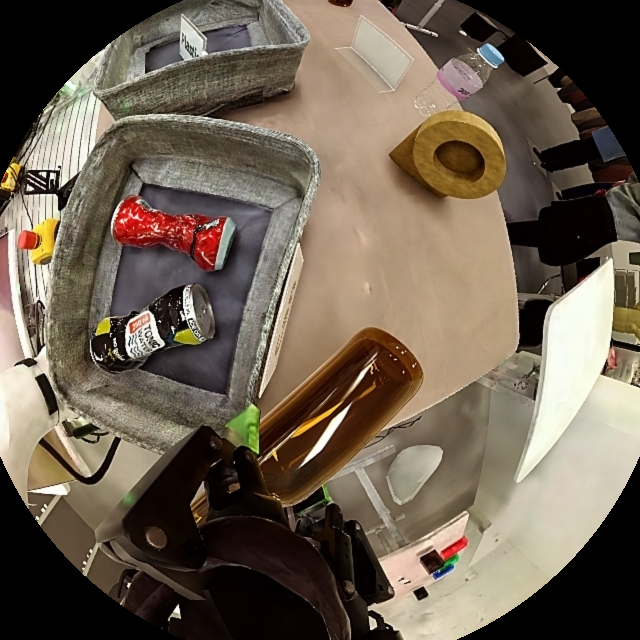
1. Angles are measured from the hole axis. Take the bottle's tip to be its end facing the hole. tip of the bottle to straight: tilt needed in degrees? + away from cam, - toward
-12°
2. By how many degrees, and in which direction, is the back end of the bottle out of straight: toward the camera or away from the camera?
12°, toward the camera
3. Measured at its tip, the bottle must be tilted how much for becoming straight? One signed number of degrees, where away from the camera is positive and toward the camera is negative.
-12°
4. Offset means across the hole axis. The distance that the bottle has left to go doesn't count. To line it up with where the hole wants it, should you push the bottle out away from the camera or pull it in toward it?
Pull in
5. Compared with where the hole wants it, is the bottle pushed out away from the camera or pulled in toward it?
Pushed out
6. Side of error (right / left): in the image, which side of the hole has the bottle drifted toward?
Left
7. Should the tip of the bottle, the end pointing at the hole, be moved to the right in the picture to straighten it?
No
